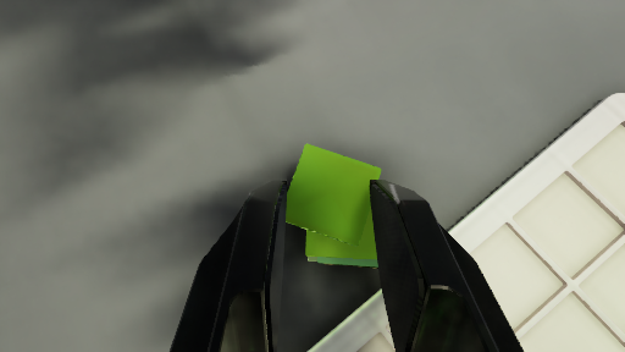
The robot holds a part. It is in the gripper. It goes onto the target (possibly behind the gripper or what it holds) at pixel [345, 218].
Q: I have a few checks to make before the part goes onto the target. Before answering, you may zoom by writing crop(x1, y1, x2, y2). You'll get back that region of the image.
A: crop(250, 120, 430, 300)
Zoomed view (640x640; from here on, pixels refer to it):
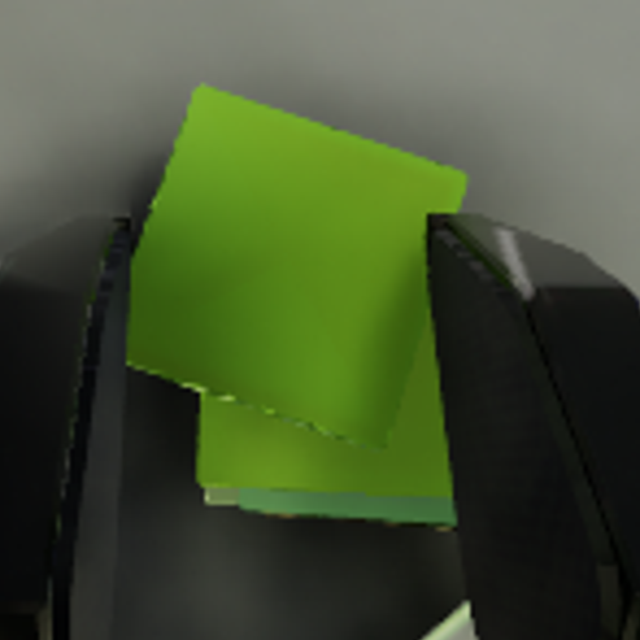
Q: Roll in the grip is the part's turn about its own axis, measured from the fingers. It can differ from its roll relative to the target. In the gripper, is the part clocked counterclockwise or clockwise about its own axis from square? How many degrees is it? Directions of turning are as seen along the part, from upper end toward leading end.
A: clockwise, 17°
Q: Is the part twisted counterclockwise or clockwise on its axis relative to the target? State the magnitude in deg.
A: clockwise, 16°
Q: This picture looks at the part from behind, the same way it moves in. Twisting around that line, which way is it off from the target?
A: Clockwise.
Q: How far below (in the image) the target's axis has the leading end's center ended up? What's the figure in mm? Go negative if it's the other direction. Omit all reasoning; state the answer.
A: -7
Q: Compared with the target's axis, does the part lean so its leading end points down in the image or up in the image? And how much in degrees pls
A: Can't tell exactly from this view: probably between 5° up and 25° down. A closer look or another angle would help.
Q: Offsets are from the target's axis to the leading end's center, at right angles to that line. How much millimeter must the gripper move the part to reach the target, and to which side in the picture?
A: 5 mm to the right
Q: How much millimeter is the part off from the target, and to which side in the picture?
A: 5 mm to the left
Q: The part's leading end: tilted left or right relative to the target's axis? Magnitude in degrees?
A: Unclear from this view: probably between 29° left and 1° right. I'd look again from closer, or from another side.
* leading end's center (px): (285, 267)
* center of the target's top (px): (340, 350)
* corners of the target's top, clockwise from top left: (208, 210), (482, 217), (483, 500), (195, 487)
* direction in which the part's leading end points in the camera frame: [-0.03, 0.23, 0.97]
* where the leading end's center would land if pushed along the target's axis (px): (287, 279)
